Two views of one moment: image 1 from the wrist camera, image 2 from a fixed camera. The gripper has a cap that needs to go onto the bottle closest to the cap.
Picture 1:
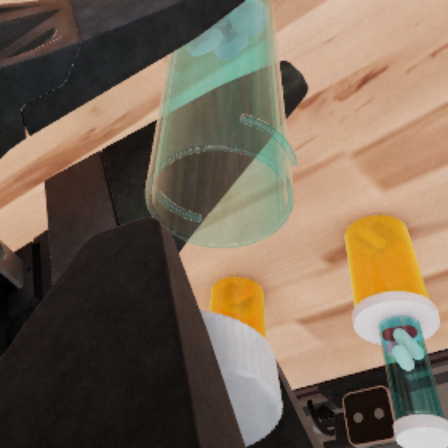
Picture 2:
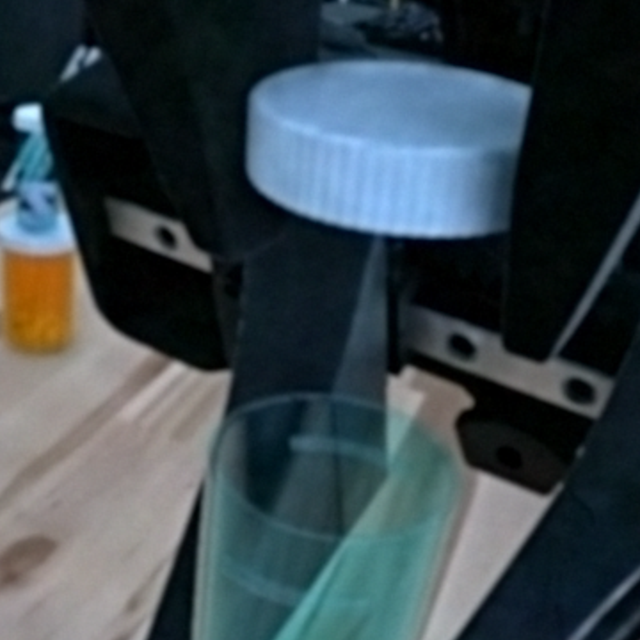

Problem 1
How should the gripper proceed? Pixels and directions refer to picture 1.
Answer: Tilt the cap's back end 6.6° left, pivoting on its leading end. Shift the cap 4.9 mm right and 4.5 mm towards the camera. Then guide it straight on.
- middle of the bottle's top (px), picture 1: [218, 202]
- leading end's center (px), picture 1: [170, 365]
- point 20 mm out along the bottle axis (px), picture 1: [213, 316]
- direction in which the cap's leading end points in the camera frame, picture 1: [0.01, -0.64, 0.77]
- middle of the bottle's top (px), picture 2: [336, 457]
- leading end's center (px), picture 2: [404, 173]
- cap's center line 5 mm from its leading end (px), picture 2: [409, 116]
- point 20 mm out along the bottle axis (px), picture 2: [374, 250]
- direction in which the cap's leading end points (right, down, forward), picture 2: [-0.04, 0.89, 0.45]
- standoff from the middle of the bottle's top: 24.8 mm
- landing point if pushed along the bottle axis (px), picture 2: [357, 421]
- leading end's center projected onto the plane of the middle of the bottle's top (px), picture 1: [185, 219]
